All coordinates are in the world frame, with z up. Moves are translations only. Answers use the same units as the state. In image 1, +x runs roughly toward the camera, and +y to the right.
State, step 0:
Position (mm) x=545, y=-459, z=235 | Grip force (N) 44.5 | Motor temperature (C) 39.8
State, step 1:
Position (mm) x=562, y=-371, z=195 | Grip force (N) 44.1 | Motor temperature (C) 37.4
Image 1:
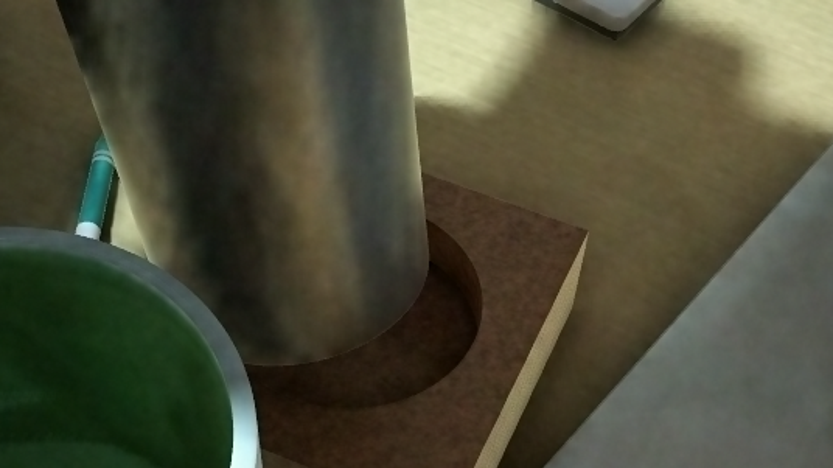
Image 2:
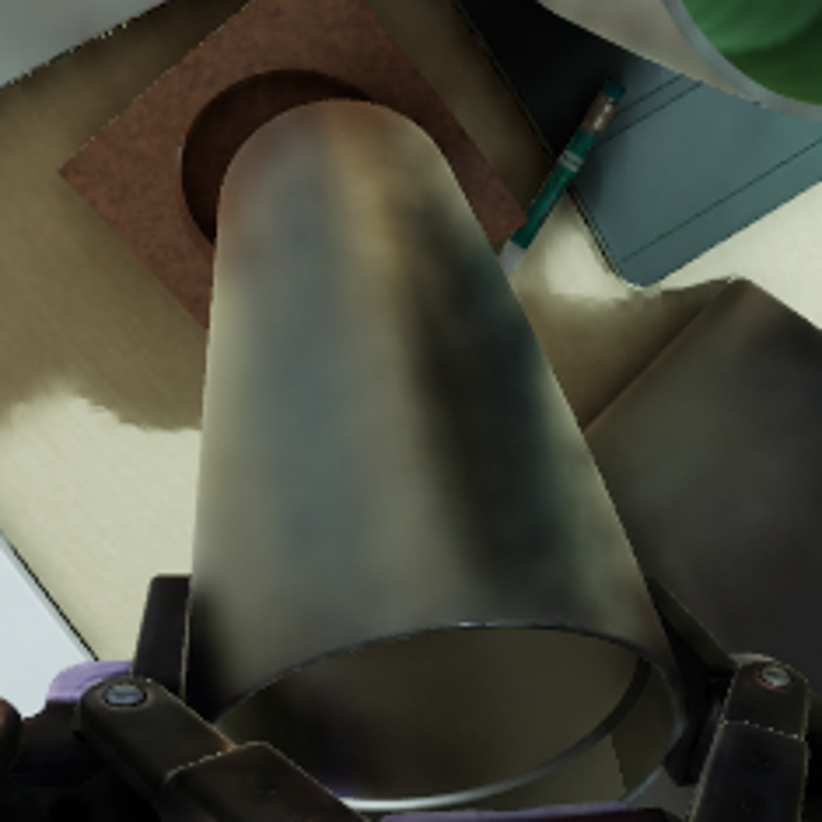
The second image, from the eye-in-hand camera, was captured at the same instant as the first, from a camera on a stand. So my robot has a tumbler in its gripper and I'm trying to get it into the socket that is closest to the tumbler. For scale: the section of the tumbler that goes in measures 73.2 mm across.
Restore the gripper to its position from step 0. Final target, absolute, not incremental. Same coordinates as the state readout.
x=545, y=-459, z=235
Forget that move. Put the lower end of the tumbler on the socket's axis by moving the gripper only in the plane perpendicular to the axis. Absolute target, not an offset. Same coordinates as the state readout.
x=560, y=-357, z=195
